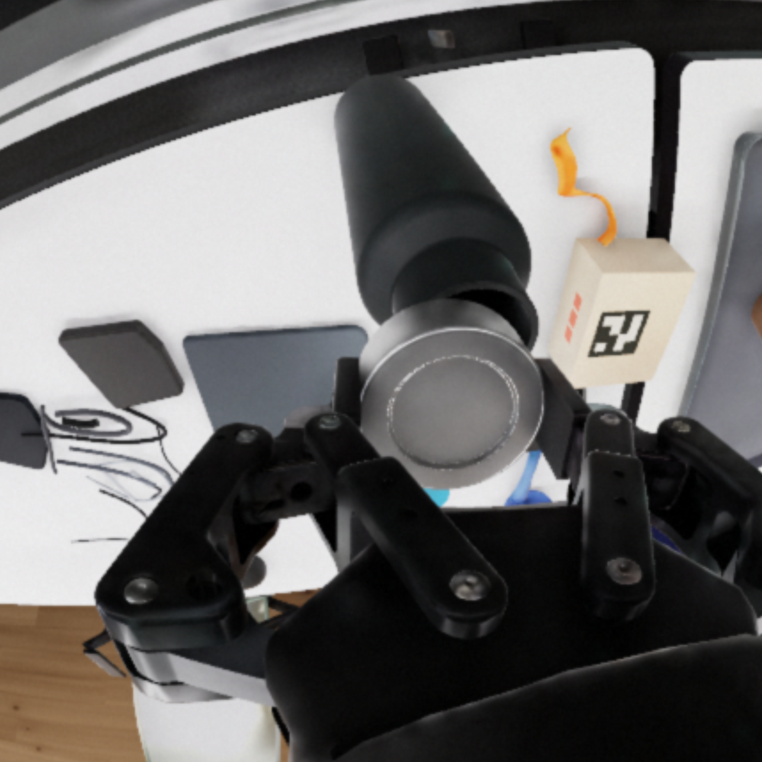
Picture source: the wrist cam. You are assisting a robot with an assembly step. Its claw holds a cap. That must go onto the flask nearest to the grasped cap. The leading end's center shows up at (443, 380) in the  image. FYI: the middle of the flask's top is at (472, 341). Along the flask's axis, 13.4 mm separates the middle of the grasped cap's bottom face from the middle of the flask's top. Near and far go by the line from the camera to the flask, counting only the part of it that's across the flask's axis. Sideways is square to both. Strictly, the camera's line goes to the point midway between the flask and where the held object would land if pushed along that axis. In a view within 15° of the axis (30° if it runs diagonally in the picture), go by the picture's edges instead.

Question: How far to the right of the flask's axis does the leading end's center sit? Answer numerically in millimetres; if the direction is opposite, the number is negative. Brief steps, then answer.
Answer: Leading end at (443, 380), flask at (472, 341)
Gap along the axis ≈ 13.4 mm
Pushed straight on, it lands at (435, 353)
Its miss has a component of 39.0 px to the left
Scale that way ≈ 2.93 px/mm
Offset = 39.0 / 2.93 = 13.3 mm
=> -13.3
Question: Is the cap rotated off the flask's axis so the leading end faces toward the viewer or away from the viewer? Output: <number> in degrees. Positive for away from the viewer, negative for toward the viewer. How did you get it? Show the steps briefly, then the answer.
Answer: If it were straight, the cap would be seen about 46° from end-on
It's seen about 30° from end-on
Its rear end leans 46 - 30 = 16° toward the viewer, so its leading end points away from the viewer
=> 16
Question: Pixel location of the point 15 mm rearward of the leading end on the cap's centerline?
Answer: (450, 404)
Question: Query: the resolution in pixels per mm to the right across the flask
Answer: 2.9
